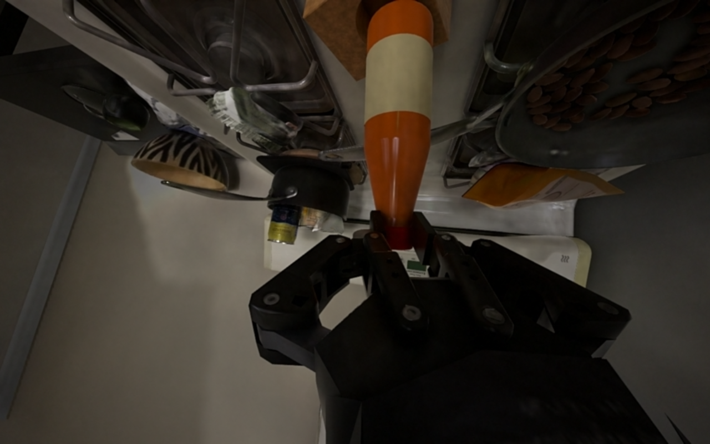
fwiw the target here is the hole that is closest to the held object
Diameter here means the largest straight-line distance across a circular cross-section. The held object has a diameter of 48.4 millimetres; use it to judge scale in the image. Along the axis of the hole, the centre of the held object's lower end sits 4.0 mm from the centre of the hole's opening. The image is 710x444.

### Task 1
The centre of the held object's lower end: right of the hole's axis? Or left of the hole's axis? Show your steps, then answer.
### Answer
Leading end at [399, 27], hole at [388, 23]
Gap along the axis ≈ 4.0 mm
Pushed straight in, it lands at [400, 23]
Its miss has a component of 12.0 px right
Scale that way ≈ 1.33 px/mm
Offset = 12.0 / 1.33 = 9.0 mm
Final answer: right
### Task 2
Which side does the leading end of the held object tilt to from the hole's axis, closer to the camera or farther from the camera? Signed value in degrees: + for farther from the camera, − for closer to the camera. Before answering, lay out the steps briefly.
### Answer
If it were straight, the held object would be seen about 40° from end-on
It's seen about 49° from end-on
Its tail end leans 49 - 40 = 9° farther from the camera, so its leading end points closer to the camera
Final answer: -9
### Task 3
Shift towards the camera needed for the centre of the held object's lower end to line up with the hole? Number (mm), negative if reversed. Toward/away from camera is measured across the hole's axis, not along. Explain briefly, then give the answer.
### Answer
Leading end at [399, 27], hole at [388, 23]
Gap along the axis ≈ 4.0 mm
Pushed straight in, it lands at [400, 23]
Its miss has a component of 1.4 px closer to the camera
Scale that way ≈ 1.36 px/mm
Offset = 1.4 / 1.36 = 1.0 mm
Final answer: -1.0
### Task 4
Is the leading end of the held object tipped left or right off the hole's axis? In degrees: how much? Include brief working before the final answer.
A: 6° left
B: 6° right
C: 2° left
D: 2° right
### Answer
Leading end at [399, 27]
50 mm back along its center line: [397, 93]
If it were straight, that would be at [392, 86]
The difference has a component of 6.7 px right
At about 1.38 px/mm, that's 6.7 / 1.38 = 4.9 mm
Its tail end leans asin(4.9 / 50) = 6° that way, so its leading end points left
Final answer: A
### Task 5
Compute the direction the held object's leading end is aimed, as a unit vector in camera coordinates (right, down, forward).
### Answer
[0.03, -1.00, 0.02]
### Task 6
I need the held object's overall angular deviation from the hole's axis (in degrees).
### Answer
10°
